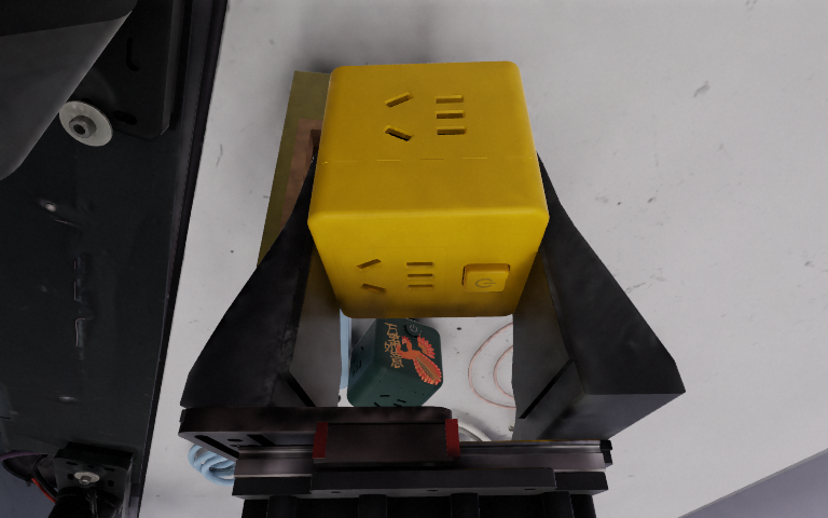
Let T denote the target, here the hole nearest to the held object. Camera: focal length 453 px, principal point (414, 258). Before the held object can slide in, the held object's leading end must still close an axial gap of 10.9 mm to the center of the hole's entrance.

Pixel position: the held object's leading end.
(427, 249)

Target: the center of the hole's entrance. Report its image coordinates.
(375, 189)

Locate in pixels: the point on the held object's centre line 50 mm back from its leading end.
(426, 154)

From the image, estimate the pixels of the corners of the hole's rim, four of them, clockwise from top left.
(310, 129), (445, 140), (447, 257), (291, 247)

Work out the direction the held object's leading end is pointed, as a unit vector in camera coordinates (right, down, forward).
[0.03, 0.53, 0.85]

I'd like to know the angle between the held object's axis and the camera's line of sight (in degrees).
33°

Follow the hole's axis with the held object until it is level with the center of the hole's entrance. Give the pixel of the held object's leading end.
(424, 261)

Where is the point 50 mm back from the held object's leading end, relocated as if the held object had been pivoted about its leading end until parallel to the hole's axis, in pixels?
(449, 169)

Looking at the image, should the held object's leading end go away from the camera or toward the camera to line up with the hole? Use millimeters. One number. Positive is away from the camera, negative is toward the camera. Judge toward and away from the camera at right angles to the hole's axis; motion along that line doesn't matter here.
31.5

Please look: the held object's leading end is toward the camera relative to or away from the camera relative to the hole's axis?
Toward

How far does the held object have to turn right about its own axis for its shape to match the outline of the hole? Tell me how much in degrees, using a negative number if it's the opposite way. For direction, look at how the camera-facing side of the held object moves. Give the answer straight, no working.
-1

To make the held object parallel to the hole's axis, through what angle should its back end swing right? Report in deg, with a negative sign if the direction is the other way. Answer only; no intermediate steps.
8

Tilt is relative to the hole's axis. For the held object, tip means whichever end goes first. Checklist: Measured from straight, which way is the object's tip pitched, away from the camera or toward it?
The tip is pitched 6° toward the camera.

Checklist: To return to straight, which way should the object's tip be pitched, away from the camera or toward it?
The tip should be pitched 6° away from the camera.
